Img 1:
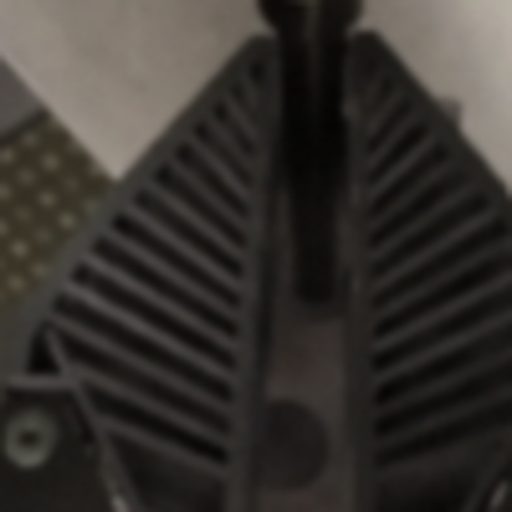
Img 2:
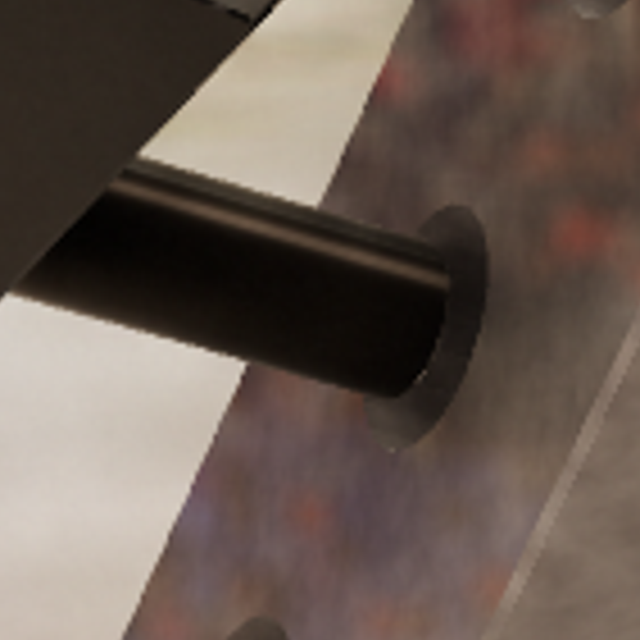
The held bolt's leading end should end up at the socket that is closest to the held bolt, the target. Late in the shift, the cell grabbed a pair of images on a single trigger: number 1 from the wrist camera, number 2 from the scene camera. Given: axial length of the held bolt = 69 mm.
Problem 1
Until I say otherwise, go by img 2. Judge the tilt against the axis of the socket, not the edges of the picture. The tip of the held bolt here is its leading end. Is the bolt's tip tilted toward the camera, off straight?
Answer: No.
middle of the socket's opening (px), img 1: [314, 281]
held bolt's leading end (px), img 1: [315, 279]
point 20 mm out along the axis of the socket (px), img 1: [324, 208]
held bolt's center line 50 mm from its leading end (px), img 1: [312, 64]
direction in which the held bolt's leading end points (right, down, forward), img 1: [0.04, 0.67, 0.74]
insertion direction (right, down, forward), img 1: [-0.03, 0.67, 0.74]
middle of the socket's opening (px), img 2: [425, 327]
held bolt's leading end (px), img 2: [412, 322]
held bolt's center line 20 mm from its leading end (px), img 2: [76, 225]
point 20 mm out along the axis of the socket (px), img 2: [80, 221]
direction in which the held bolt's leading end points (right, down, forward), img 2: [0.82, 0.21, 0.53]
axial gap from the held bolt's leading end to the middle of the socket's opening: 0.8 mm
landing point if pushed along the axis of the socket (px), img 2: [424, 326]
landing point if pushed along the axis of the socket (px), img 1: [315, 281]
